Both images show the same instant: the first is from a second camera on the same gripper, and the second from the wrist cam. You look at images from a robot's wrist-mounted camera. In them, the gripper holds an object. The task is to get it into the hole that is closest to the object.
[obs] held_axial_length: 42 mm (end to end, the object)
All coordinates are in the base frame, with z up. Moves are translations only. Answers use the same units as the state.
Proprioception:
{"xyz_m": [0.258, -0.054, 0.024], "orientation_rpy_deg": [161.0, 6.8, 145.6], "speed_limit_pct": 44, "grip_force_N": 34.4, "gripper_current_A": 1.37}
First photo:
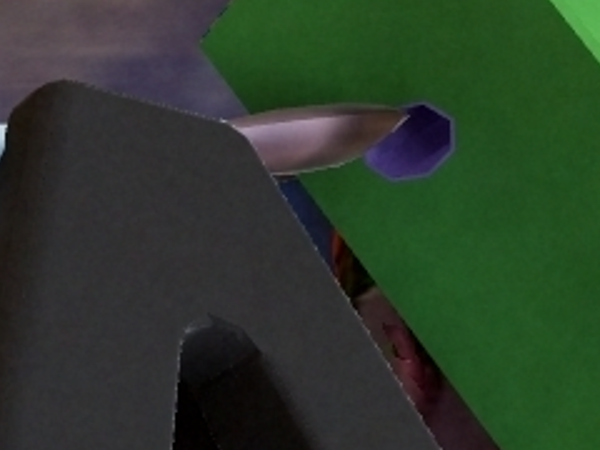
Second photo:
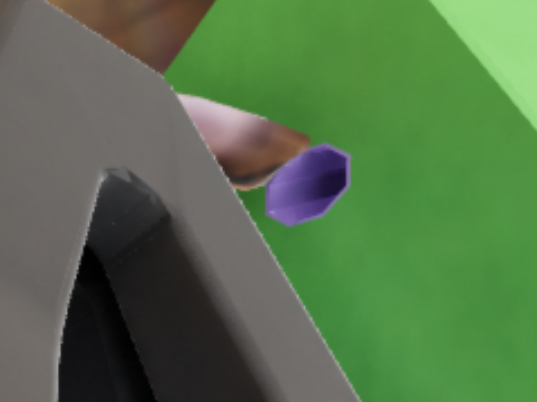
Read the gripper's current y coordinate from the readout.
-0.054
